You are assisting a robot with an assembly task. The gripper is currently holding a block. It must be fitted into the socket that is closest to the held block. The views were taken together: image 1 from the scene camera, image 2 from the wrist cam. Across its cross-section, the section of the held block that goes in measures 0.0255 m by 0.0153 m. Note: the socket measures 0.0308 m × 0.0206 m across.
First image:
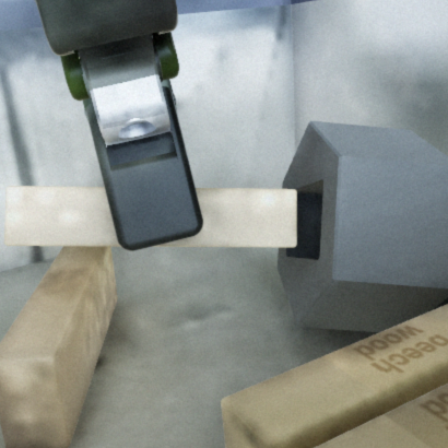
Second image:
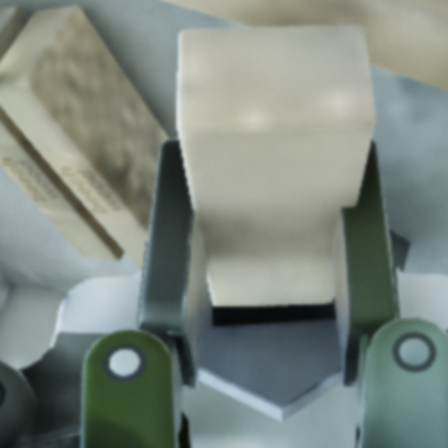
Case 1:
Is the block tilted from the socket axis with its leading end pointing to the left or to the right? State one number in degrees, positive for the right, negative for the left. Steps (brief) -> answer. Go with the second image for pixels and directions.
Leading end at (271, 272)
50 mm back along its center line: (265, 164)
If it were straight, that would be at (264, 184)
The difference has a component of 2.8 px to the right
At about 6.54 px/mm, that's 2.8 / 6.54 = 0.4 mm
Its tail end leans asin(0.4 / 50) = 0° that way
So: 0

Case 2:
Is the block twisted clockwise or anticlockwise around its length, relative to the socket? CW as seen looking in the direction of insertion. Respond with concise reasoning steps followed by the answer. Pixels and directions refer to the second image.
Across its leading end, its midline runs from (211, 273) to (331, 270)
Matched to the socket, that would run from (211, 275) to (331, 268)
So it's rolled about 2° clockwise
So: Clockwise

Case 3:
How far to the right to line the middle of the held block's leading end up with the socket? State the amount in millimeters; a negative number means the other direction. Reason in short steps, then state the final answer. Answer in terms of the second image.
Leading end at (271, 272), socket at (273, 276)
Gap along the axis ≈ 5.3 mm
Pushed straight in, it lands at (272, 278)
Its miss has a component of 1.3 px to the left
Scale that way ≈ 4.63 px/mm
Offset = 1.3 / 4.63 = 0.3 mm
So: 0.3

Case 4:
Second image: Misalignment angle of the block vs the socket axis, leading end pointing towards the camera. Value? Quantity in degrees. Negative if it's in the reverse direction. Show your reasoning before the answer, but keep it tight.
If it were straight, the block would be seen about 16° from end-on
It's seen about 19° from end-on
Its tail end leans 19 - 16 = 3° further from the camera, so its leading end points nearer to the camera
So: 3
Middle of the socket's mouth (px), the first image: (302, 221)
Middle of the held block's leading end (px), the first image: (284, 218)
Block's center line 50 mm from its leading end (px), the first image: (105, 215)
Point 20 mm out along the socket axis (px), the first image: (232, 216)
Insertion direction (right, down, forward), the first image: [1.00, 0.08, 0.04]
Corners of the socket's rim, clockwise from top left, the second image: (201, 236), (339, 227), (348, 317), (203, 327)
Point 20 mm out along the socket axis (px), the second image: (271, 249)
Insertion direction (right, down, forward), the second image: [0.06, 0.47, 0.88]
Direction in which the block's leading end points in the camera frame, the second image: [0.06, 0.53, 0.85]
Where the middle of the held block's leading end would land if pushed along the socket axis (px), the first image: (303, 220)
